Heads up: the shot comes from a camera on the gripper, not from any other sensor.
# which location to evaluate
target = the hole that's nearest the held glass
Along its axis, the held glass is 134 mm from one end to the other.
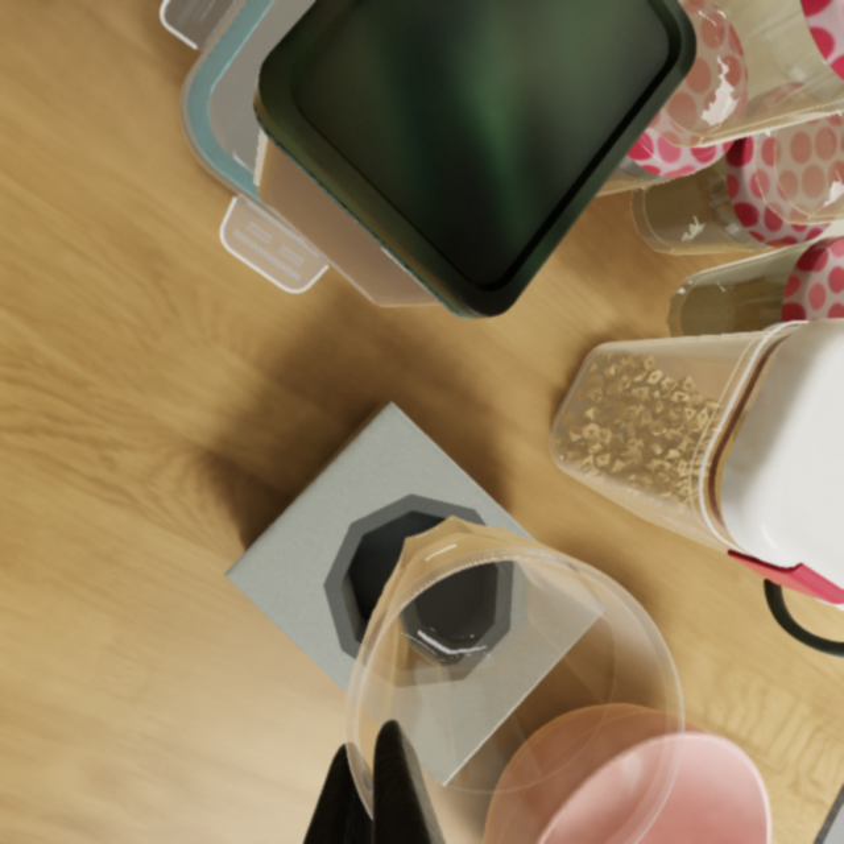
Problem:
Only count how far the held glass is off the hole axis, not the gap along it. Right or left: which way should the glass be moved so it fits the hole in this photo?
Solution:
left
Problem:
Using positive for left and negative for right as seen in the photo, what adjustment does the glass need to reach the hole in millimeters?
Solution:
+18 mm
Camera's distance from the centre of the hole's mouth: 28.9 cm
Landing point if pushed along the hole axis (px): (458, 588)
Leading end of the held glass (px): (459, 589)
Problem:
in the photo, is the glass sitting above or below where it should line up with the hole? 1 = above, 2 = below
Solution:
1
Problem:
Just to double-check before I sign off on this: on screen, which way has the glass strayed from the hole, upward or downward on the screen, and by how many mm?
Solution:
Upward, 1 mm
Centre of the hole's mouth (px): (421, 591)
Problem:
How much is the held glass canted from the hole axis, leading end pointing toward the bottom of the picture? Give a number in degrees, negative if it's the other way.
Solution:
0.0
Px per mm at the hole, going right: 2.1
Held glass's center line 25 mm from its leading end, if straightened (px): (465, 603)
